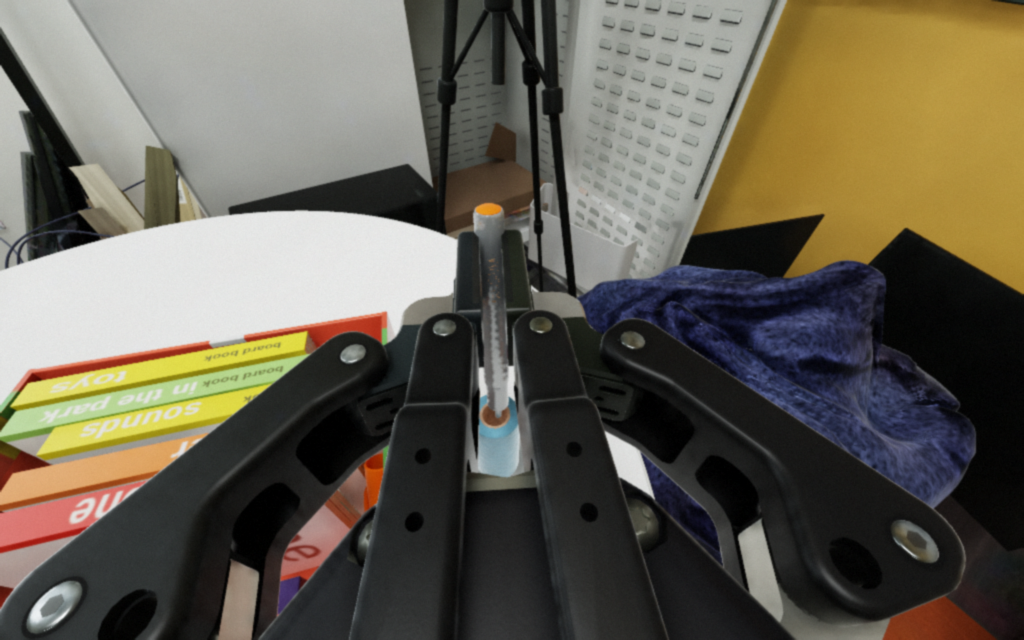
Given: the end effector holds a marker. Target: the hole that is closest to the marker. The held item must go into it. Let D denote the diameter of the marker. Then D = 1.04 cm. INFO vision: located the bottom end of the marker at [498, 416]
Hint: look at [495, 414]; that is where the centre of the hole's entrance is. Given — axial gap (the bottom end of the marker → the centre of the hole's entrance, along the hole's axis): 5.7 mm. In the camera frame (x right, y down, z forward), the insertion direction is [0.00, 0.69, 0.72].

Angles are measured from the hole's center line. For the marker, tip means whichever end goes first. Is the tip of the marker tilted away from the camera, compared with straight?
No
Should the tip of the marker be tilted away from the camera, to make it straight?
Yes
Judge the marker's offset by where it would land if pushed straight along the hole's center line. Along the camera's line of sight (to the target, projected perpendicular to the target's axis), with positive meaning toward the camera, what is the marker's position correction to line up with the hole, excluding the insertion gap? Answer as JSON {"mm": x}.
{"mm": -4.6}
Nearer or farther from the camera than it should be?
nearer
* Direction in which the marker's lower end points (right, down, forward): [0.00, 0.76, 0.65]
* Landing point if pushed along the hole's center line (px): [498, 422]
